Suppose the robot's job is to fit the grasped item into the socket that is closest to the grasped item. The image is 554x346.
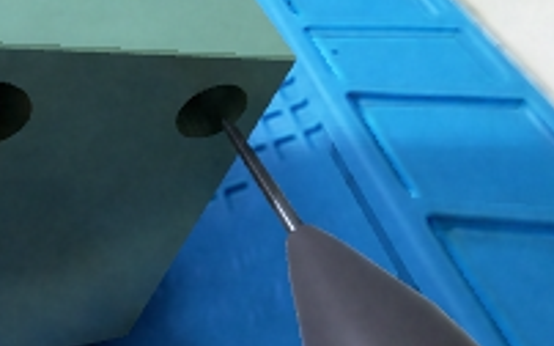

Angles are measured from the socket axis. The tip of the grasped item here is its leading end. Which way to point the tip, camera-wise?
Toward the camera.

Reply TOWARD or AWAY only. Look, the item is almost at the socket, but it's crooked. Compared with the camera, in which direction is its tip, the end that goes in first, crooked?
AWAY

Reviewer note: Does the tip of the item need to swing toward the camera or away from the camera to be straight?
The tip needs to swing 19° toward the camera.

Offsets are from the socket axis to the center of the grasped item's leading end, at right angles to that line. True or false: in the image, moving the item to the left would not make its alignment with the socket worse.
True

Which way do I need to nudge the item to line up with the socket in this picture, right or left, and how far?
Left, 1.0 mm

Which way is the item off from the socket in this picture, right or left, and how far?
Right, 1.0 mm

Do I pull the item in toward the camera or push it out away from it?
Pull it in toward the camera, 1.4 mm.

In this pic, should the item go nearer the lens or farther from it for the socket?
Nearer

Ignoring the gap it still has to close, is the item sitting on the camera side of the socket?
No
